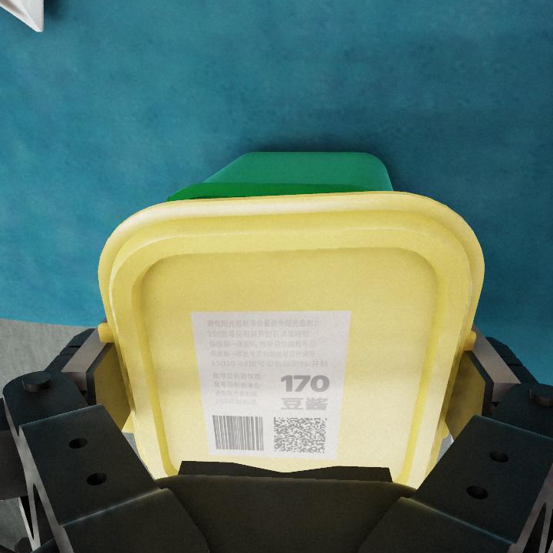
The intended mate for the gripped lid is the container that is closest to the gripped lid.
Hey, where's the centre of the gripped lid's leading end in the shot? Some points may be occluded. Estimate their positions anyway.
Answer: (283, 375)
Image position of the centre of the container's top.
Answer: (279, 331)
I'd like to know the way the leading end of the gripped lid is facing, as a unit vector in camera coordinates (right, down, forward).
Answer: [0.05, -0.61, 0.79]
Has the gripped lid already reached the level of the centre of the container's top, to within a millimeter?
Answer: no
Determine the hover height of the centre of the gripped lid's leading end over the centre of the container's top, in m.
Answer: 0.0344
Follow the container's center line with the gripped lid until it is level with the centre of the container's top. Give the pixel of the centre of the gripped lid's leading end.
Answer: (307, 292)
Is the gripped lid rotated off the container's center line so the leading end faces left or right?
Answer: left
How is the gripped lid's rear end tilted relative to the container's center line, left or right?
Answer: right
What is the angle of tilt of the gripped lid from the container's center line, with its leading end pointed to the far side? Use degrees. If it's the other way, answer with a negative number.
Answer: -2.9
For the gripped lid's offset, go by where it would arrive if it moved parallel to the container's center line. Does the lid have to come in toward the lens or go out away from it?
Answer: out
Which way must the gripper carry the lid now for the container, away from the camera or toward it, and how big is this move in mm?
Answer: Away from the camera, 16.7 mm.
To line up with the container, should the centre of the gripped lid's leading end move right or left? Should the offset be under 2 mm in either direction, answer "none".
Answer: left
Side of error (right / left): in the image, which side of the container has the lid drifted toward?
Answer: Right
